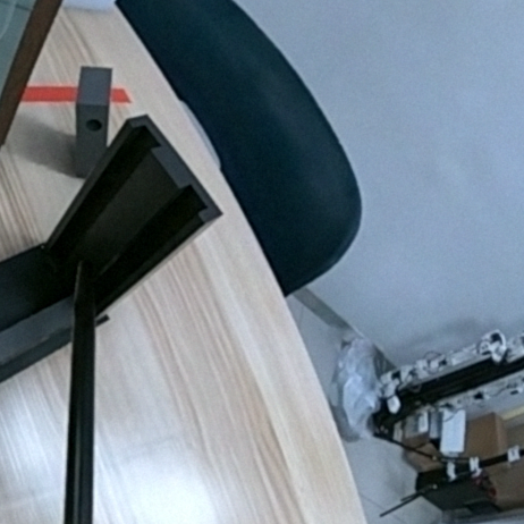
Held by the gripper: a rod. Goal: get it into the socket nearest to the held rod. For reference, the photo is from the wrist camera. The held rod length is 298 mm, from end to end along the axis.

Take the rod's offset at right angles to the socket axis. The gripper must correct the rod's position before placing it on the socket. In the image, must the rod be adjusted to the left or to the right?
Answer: To the left
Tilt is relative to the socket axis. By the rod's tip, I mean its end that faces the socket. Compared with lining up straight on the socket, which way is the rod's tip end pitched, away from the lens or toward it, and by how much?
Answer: Away from the lens, 14°
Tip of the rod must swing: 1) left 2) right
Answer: 2
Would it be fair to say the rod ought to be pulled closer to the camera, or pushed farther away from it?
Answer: pulled
